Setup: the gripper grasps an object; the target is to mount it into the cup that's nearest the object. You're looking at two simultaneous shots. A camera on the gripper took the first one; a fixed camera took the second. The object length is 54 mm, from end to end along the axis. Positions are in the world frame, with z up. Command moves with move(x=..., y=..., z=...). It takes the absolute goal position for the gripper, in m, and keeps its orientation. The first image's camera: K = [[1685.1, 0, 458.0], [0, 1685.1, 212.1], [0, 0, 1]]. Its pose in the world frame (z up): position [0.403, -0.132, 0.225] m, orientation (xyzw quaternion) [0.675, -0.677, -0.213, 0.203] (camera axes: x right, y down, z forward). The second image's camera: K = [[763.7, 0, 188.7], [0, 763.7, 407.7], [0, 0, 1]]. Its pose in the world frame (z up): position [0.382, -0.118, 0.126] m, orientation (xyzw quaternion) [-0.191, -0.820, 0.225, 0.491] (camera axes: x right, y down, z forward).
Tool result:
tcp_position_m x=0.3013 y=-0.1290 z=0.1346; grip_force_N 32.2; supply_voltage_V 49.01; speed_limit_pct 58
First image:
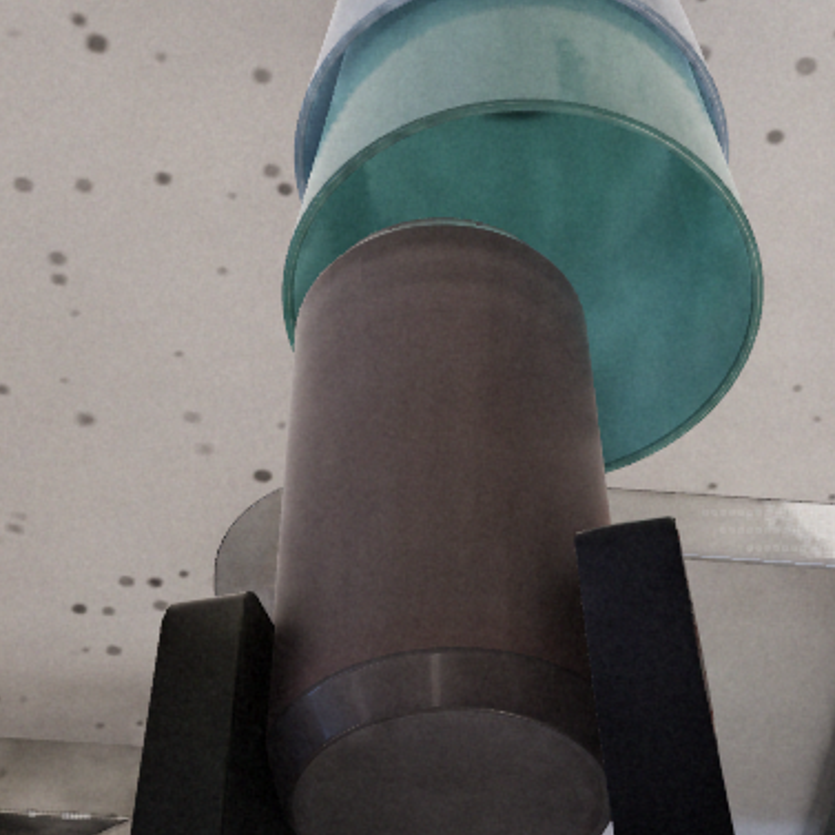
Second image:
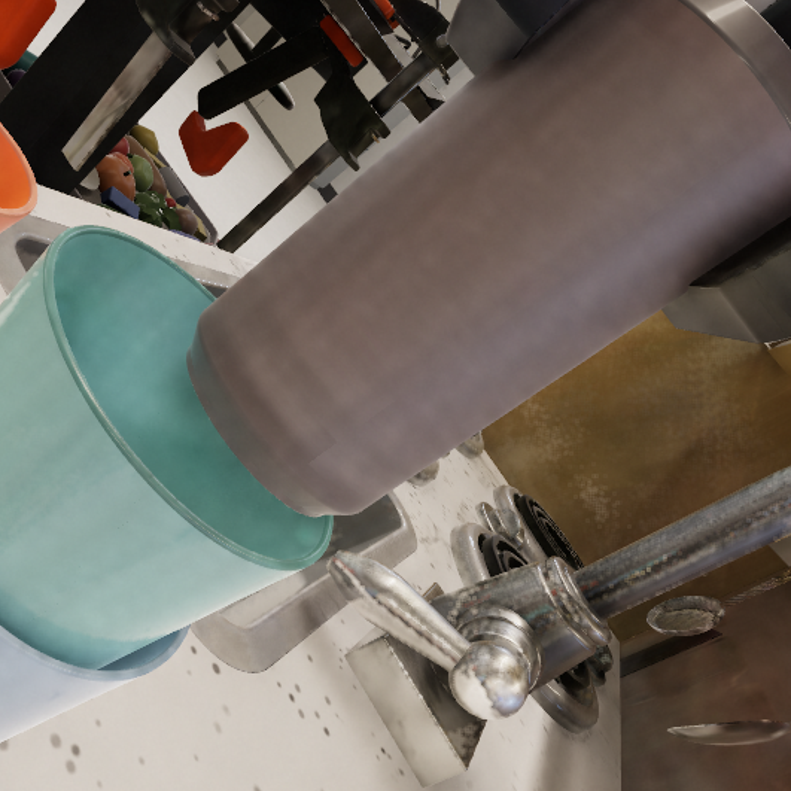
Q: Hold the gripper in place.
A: move(x=0.3013, y=-0.1290, z=0.1346)

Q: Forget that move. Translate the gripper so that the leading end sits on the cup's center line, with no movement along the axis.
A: move(x=0.2993, y=-0.1370, z=0.1346)
